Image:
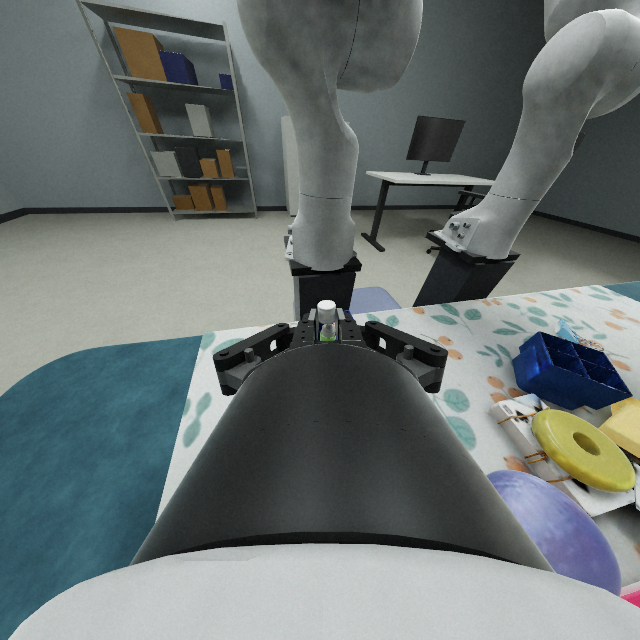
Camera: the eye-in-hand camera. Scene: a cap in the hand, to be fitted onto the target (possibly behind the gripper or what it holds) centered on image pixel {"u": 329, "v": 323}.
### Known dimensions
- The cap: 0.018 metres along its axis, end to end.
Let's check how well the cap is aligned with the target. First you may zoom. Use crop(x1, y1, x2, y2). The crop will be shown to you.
crop(270, 280, 370, 380)
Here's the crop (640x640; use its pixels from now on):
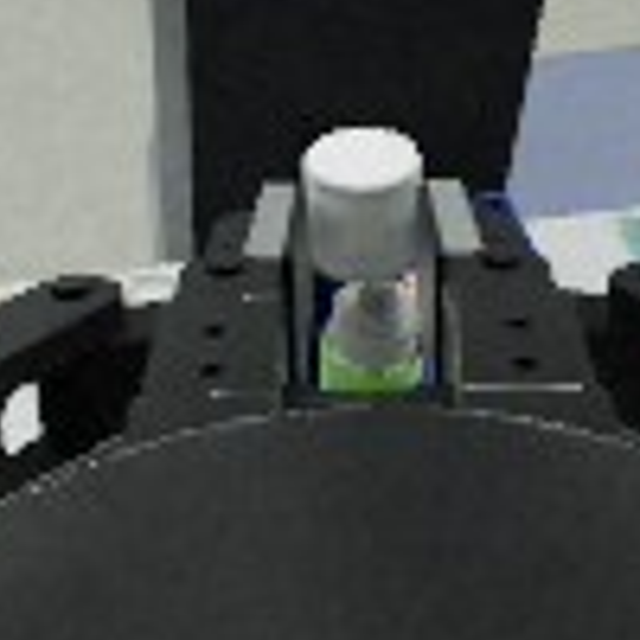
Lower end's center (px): (363, 253)
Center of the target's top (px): (381, 281)
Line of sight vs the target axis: 46°
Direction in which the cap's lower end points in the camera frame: [0.04, 0.82, 0.57]
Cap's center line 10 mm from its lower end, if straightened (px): (368, 206)
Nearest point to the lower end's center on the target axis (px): (385, 246)
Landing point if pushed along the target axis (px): (360, 287)
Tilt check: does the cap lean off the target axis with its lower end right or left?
Right
